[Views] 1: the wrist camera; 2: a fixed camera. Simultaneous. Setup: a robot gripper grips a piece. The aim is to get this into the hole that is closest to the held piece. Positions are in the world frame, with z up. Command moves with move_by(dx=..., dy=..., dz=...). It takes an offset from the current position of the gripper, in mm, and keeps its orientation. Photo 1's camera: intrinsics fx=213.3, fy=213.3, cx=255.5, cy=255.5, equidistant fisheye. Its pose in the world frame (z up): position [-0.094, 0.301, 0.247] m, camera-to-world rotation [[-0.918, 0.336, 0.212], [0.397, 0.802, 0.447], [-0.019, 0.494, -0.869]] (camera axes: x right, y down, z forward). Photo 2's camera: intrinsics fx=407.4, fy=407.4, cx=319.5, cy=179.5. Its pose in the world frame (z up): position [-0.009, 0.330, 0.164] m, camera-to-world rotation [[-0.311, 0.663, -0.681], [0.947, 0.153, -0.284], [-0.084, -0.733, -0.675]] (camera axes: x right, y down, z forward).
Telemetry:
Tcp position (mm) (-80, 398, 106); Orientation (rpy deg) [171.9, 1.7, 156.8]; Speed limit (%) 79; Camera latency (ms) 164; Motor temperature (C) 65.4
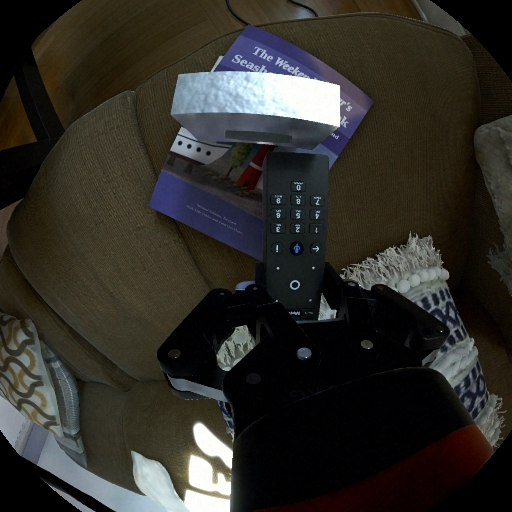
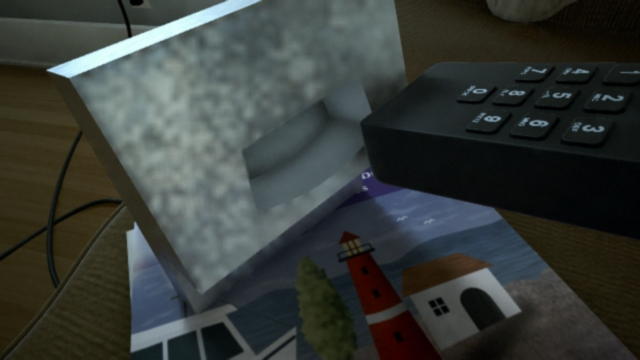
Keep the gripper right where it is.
move_by(dx=0, dy=0, dz=0)

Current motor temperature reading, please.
65.4 C
